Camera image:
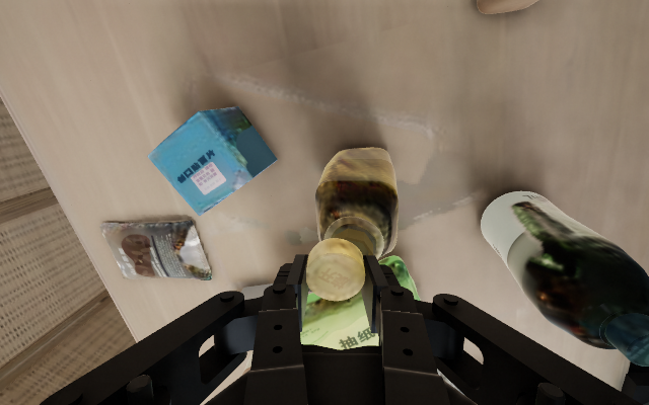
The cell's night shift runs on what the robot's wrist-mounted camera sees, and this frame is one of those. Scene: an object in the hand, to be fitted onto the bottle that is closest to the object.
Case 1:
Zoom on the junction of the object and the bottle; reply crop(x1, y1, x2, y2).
crop(280, 210, 400, 330)
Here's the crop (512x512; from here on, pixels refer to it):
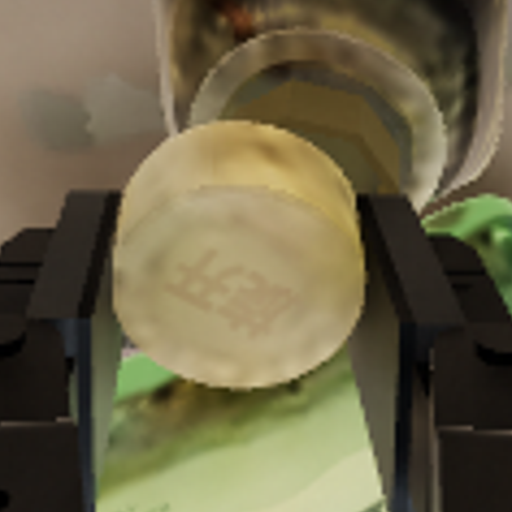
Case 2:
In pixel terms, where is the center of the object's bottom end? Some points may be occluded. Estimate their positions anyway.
(237, 221)
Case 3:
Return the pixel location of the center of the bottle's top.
(303, 201)
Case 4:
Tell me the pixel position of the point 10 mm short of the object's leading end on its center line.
(241, 267)
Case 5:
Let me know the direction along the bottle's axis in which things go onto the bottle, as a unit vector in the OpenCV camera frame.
[0.16, -0.37, 0.92]
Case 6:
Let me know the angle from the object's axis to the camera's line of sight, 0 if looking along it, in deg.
33°
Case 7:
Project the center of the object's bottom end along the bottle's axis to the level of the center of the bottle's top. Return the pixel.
(243, 196)
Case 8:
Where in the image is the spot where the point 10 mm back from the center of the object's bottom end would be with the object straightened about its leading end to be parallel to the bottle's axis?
(227, 268)
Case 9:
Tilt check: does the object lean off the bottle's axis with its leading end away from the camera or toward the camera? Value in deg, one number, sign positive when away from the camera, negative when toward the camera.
2
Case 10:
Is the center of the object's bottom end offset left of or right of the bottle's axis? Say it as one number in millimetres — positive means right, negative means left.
-7.8
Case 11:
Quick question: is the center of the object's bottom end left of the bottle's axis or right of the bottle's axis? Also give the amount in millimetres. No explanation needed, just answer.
left, 7.8 mm
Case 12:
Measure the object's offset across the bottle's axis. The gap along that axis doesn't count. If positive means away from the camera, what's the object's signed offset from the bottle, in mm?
+1.1 mm
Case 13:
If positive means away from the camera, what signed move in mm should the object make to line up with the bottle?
-1.1 mm
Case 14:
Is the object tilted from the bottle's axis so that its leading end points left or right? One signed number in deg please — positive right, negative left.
-9
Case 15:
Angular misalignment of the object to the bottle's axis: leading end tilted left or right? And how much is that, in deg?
left, 9°
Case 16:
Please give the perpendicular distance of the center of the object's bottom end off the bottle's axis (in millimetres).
7.9 mm
